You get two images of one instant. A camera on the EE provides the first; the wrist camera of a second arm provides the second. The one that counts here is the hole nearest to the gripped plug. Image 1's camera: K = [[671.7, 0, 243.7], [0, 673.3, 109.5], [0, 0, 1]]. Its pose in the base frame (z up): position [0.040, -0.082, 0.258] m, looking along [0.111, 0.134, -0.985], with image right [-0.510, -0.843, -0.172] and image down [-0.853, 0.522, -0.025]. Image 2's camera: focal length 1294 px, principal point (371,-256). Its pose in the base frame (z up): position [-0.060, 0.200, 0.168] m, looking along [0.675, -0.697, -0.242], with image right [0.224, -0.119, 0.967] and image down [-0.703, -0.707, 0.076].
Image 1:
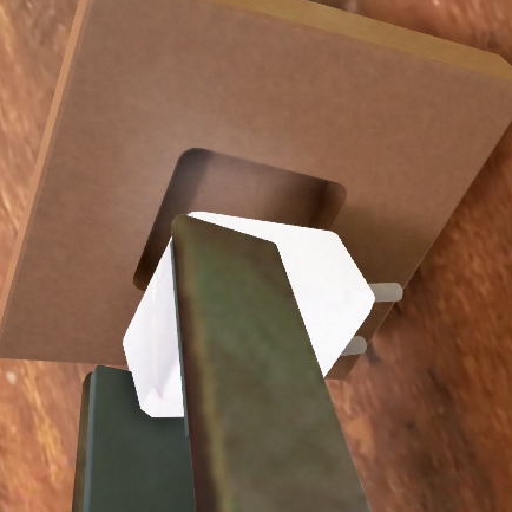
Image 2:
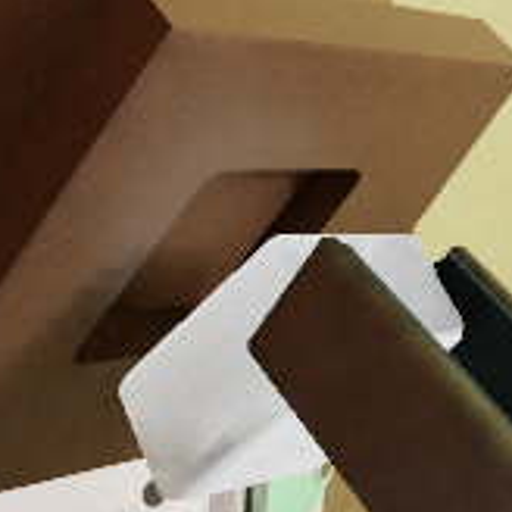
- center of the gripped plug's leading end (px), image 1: (229,284)
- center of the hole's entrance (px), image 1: (239,238)
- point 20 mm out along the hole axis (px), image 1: (256,297)
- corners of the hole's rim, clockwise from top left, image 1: (183,145), (357,178), (284,312), (126,295)
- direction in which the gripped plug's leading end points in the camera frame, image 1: [-0.32, -0.57, 0.75]
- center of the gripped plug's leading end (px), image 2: (270,303)
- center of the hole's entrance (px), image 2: (225,262)
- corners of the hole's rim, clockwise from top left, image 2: (201,170), (366,169), (245,338), (66,367)
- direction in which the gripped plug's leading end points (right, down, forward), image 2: [-0.50, -0.62, 0.60]
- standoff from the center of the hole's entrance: 14 mm
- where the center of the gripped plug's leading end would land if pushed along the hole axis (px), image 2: (229,244)
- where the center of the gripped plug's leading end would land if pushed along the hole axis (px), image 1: (219,242)
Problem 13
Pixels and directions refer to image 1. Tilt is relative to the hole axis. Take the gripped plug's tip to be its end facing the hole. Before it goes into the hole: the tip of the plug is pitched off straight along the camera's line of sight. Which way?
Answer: Toward the lens
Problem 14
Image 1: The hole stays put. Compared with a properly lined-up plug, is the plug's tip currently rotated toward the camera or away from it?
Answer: The tip is rotated 5° toward the camera.
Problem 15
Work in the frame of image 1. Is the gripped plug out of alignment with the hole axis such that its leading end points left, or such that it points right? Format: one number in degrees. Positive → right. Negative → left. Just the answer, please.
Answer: -7
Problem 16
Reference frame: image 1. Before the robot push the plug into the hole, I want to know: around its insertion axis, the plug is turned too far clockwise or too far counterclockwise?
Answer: Too far clockwise
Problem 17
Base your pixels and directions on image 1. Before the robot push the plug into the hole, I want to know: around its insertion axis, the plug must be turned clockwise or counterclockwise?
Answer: Counterclockwise
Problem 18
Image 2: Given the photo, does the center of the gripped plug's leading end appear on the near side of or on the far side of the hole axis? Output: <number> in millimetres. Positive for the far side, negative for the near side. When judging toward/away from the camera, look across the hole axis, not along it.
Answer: -5
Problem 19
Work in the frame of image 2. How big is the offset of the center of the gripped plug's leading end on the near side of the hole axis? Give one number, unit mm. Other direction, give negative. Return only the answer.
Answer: 5
